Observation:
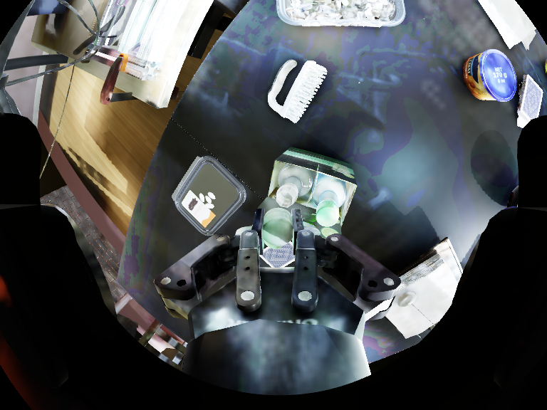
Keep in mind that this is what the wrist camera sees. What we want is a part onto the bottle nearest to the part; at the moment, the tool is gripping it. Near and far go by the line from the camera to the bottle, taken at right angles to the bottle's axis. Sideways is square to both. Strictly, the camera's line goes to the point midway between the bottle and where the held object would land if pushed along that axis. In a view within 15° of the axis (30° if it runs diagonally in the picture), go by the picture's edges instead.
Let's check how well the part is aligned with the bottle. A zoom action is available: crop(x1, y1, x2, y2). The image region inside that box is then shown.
crop(240, 160, 340, 260)
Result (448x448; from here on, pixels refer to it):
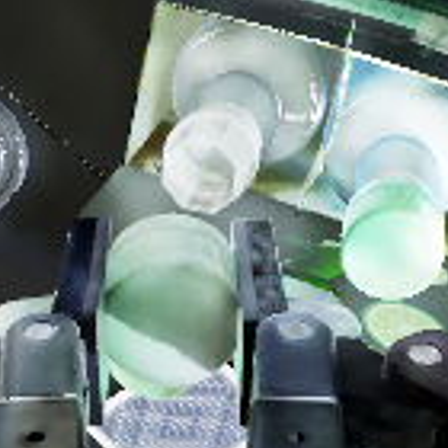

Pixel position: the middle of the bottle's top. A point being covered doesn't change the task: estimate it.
(201,175)

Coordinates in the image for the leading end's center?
(171,273)

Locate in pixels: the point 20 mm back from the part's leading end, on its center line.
(170,328)

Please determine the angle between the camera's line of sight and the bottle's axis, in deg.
26°

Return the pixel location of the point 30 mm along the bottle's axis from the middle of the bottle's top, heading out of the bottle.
(171,229)

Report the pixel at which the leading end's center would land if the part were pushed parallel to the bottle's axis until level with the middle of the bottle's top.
(229,160)

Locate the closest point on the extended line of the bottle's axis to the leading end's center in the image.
(136,291)

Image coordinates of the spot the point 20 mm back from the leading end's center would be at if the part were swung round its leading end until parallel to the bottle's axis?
(142,329)

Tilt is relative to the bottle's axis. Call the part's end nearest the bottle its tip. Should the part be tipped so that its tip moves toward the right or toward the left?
Its tip should move toward the right.

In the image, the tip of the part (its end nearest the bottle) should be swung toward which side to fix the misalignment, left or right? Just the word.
right

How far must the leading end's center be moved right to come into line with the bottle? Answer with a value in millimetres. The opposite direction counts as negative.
-4

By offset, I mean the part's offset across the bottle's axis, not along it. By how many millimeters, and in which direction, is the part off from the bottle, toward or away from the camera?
7 mm toward the camera

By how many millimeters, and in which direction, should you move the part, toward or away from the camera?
7 mm away from the camera

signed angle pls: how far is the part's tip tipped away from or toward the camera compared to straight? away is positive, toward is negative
+7°

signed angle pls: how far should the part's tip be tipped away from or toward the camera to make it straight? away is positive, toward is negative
-7°
